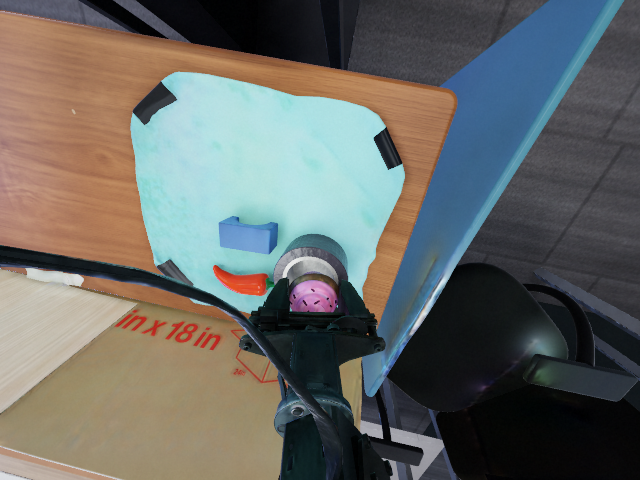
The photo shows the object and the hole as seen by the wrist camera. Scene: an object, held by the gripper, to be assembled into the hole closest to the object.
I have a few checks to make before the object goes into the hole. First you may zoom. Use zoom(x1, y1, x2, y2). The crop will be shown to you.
zoom(270, 220, 380, 330)
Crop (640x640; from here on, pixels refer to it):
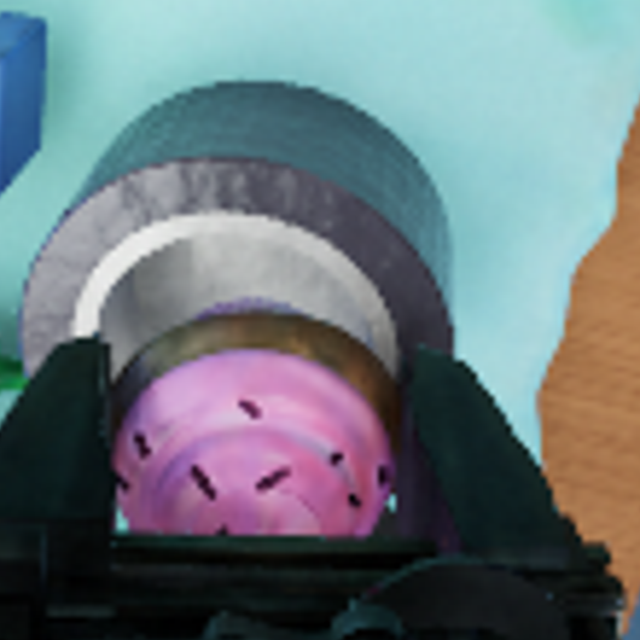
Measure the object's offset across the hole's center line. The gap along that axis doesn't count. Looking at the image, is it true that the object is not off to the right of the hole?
No
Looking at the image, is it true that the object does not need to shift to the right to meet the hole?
Yes
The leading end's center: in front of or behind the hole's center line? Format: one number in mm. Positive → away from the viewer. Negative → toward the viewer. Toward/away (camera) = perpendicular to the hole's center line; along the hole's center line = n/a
-1.6
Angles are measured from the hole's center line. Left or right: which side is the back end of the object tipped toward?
Right
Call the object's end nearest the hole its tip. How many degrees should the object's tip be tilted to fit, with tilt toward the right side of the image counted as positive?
9°
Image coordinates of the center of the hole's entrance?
[233, 359]
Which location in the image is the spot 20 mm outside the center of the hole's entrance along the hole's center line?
[214, 424]
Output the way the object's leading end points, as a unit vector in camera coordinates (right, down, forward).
[-0.04, -0.37, 0.93]
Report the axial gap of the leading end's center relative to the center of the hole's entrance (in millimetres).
2.6 mm
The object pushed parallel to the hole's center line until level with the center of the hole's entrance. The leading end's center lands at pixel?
[253, 357]
